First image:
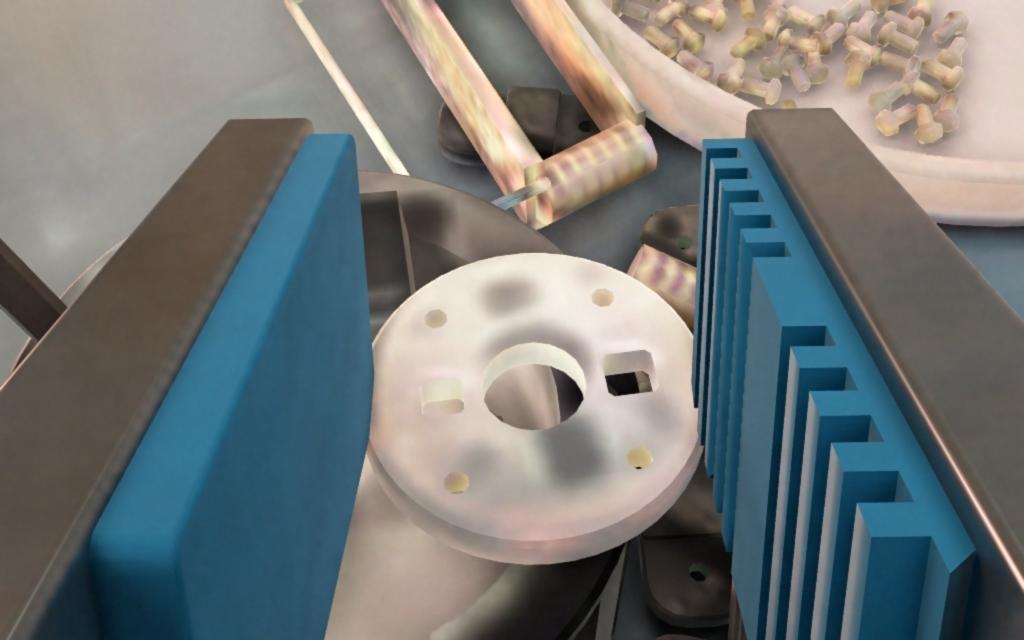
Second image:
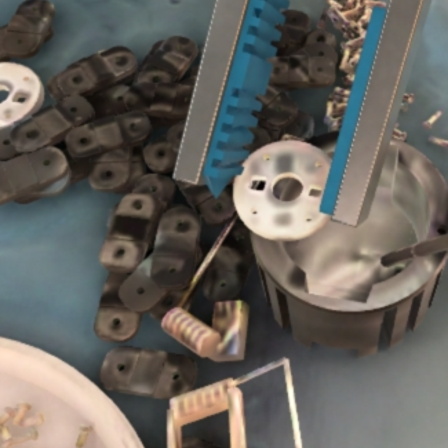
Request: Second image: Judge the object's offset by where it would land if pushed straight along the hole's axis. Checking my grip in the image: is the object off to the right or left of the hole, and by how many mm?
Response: Left, 15.9 mm
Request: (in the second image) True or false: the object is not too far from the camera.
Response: False
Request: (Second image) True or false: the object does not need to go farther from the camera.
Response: True
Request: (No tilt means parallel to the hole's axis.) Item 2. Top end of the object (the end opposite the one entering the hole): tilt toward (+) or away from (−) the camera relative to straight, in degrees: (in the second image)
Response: 5°
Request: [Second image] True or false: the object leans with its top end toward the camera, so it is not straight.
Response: True
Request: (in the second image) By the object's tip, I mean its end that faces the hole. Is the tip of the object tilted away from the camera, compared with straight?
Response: Yes
